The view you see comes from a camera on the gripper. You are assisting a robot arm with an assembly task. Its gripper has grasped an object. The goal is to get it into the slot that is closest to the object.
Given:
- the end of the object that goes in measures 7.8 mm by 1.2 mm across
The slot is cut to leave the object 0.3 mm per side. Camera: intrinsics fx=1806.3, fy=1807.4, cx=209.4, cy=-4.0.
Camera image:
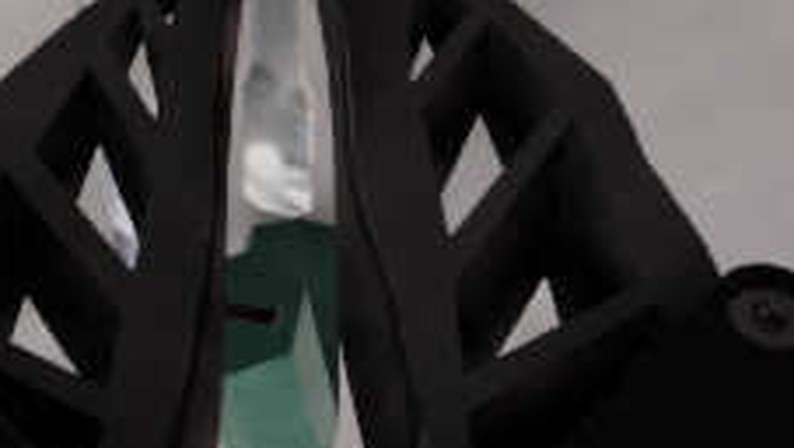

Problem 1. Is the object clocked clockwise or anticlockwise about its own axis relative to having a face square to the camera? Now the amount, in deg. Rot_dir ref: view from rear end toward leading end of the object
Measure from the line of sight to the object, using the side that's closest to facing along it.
Clockwise, 18°
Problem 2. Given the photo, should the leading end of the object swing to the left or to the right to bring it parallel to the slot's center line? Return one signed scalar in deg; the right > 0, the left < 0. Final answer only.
+10
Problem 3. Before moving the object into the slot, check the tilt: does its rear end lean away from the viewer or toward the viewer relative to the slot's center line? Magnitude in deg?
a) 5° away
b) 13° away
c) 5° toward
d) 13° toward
b
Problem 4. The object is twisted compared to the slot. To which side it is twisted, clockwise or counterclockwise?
Clockwise
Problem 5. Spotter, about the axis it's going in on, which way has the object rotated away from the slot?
Clockwise
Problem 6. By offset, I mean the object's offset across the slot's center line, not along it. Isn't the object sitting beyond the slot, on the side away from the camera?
Yes
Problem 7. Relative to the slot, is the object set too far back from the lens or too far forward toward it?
Too far back from the lens, 6.2 mm.
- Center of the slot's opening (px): [239, 311]
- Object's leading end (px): [276, 210]
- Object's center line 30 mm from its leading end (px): [277, 21]
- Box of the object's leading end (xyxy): [243, 197, 310, 221]
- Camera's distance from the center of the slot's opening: 21.1 cm
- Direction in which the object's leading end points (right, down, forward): [0.03, 0.71, 0.70]
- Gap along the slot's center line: 10.0 mm
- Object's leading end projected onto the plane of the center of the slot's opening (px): [285, 244]
